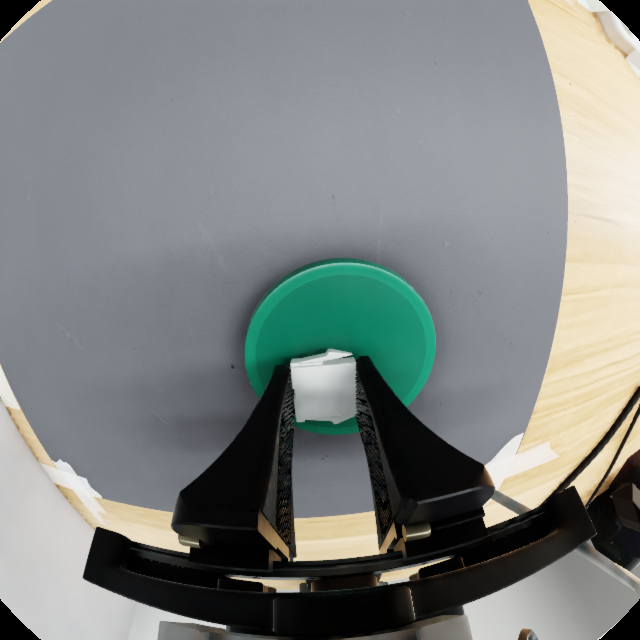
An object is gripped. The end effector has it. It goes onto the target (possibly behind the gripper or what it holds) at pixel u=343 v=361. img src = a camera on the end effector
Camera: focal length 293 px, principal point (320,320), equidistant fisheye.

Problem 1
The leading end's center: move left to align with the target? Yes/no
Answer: No

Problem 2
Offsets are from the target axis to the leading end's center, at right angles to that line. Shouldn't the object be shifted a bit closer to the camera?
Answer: Yes

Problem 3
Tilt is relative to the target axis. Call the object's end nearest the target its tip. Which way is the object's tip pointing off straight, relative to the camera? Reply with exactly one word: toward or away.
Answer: away

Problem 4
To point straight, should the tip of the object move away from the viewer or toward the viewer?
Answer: toward
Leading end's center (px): (325,384)
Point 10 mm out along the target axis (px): (346,373)
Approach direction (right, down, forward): [-0.05, -0.35, 0.94]
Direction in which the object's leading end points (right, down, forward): [-0.02, -0.10, 0.99]
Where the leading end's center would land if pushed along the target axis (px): (324,376)
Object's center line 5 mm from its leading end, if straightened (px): (325,391)
